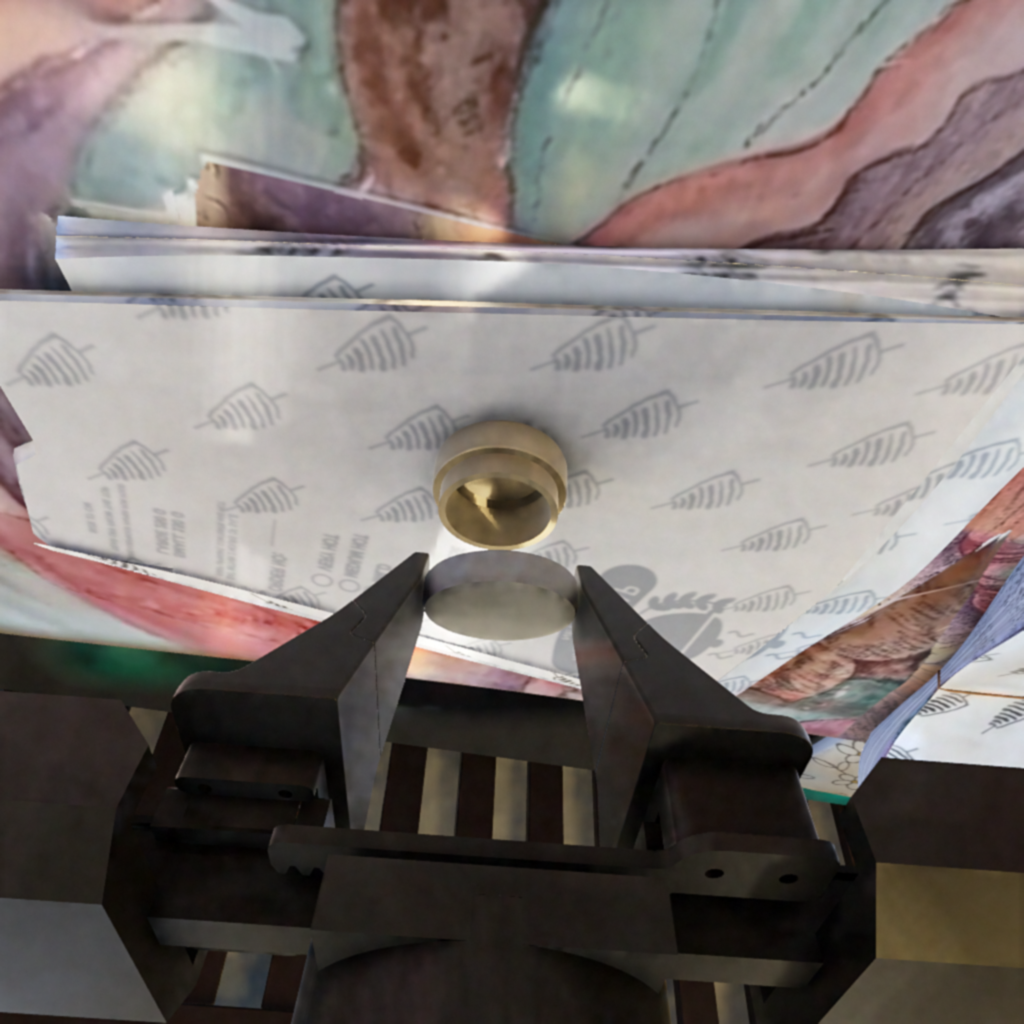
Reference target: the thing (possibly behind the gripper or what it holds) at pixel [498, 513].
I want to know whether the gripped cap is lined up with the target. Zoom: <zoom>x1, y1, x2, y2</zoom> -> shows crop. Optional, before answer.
<zoom>360, 400, 620, 660</zoom>
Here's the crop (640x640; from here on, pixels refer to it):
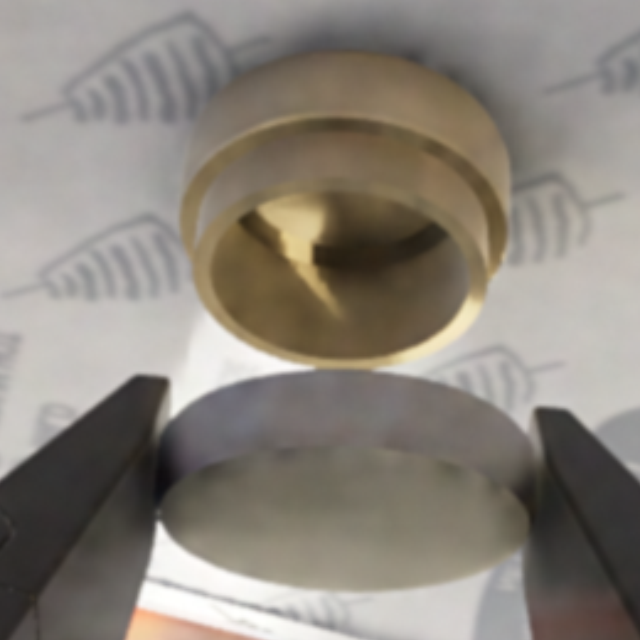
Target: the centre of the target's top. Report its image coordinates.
(339, 280)
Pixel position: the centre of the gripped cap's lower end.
(347, 454)
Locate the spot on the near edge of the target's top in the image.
(345, 177)
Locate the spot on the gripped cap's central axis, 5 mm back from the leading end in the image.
(345, 498)
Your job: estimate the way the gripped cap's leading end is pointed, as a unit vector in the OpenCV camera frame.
[0.03, -0.86, 0.51]
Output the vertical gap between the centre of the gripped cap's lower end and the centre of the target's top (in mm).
24 mm
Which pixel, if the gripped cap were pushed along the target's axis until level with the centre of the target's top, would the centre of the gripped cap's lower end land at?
(356, 282)
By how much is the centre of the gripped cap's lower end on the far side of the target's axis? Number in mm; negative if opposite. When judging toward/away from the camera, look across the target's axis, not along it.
0
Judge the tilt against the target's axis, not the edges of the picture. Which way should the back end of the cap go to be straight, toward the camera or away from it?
Toward the camera, by 10°.
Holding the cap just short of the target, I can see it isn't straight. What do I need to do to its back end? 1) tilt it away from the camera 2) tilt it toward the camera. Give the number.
2
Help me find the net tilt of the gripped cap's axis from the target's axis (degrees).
10°
